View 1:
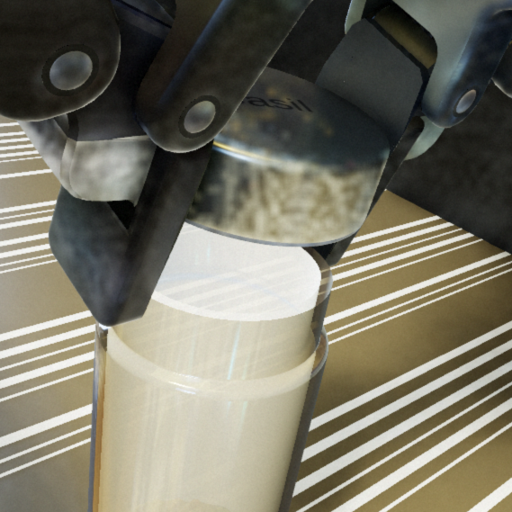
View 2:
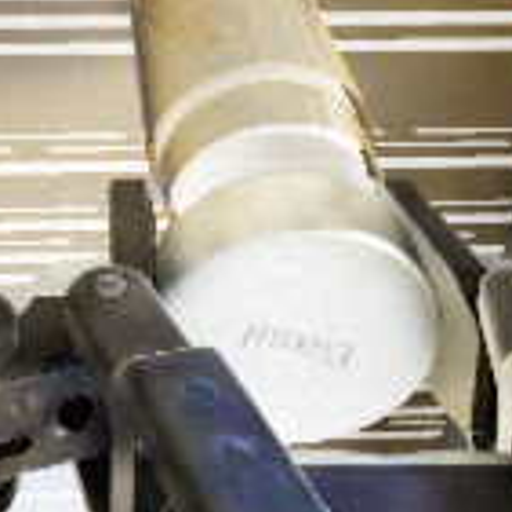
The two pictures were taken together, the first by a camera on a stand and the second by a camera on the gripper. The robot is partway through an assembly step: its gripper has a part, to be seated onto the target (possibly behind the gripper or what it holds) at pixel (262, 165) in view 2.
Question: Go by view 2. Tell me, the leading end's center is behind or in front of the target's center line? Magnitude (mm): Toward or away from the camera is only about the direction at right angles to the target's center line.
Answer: 0 mm
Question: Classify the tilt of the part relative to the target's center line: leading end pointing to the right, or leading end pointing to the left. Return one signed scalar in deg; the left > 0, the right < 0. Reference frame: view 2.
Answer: 0
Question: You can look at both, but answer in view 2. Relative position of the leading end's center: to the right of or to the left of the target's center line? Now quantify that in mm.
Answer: Left, 2 mm
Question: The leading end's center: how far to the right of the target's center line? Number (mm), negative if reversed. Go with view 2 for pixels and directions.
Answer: -2
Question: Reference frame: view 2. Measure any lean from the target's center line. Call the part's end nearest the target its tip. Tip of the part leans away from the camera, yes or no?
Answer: Yes
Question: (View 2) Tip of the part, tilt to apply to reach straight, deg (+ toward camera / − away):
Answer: 6°
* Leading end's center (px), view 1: [242, 179]
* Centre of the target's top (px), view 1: [216, 317]
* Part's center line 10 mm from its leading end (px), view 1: [256, 124]
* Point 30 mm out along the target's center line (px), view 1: [238, 166]
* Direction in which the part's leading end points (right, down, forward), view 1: [-0.27, 0.79, 0.55]
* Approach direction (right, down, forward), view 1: [-0.18, 0.83, 0.53]
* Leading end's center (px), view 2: [280, 279]
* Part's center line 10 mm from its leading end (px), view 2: [292, 326]
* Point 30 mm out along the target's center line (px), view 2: [298, 290]
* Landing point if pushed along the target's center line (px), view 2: [250, 169]
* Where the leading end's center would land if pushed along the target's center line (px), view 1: [222, 312]
